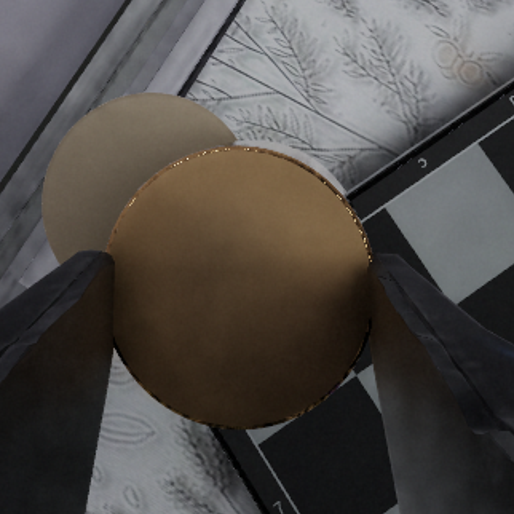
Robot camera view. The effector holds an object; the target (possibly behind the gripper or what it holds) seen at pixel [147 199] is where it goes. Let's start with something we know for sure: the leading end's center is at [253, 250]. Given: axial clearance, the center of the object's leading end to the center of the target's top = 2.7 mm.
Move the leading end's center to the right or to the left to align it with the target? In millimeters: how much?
21.2 mm left
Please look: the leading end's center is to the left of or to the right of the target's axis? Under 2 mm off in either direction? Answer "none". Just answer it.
right
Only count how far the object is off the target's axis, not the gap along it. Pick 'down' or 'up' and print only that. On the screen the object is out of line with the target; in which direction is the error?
down
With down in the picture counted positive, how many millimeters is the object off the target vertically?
9.8 mm
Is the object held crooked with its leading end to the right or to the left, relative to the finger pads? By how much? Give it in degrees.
3 degrees right
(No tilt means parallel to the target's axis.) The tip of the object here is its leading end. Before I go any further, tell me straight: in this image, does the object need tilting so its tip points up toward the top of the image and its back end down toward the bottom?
No
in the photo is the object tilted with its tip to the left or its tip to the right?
right
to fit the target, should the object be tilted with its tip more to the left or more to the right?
left
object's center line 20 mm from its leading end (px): [245, 268]
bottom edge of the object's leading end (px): [253, 365]
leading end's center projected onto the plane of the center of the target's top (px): [253, 250]
